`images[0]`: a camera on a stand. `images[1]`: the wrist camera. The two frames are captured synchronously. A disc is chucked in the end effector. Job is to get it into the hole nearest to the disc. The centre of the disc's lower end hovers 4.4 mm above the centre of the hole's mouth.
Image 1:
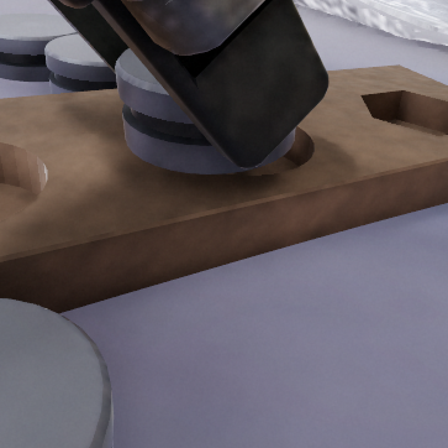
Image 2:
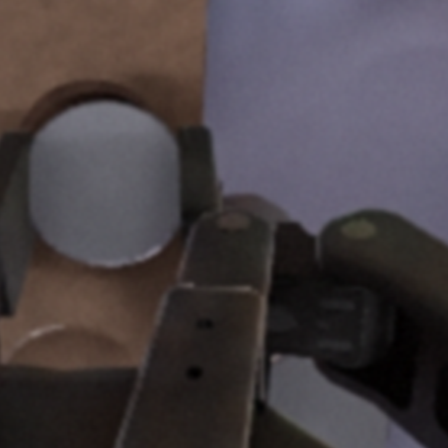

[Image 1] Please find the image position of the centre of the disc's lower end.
[211, 136]
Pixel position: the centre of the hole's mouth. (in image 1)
[237, 138]
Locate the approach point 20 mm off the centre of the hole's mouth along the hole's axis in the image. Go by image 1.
[245, 47]
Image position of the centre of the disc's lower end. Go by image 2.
[111, 190]
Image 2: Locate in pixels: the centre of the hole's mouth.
[90, 150]
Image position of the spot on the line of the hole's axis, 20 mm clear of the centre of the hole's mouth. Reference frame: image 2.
[78, 128]
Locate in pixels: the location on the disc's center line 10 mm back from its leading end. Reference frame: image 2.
[107, 185]
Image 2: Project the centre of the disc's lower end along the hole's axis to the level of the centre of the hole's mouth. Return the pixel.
[113, 193]
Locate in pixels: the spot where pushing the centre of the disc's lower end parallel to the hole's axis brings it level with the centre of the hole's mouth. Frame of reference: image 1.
[210, 156]
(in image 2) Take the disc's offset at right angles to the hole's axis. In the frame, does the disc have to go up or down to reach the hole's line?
It has to go up in the frame.
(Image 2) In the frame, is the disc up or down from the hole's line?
It's down from the line in the frame.
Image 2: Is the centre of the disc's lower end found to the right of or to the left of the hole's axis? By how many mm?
5.8 mm right
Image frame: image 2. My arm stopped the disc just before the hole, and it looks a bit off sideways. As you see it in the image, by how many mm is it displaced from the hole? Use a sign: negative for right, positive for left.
-5.8 mm
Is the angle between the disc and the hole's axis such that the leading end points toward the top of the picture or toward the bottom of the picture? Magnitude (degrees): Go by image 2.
4° up
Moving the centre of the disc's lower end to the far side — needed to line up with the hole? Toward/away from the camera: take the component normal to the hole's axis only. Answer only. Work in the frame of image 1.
Yes
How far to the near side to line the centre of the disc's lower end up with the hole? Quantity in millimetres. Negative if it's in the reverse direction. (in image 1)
-10.0
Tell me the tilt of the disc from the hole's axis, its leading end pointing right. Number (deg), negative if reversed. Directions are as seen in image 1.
4
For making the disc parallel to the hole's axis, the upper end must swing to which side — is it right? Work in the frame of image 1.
Yes
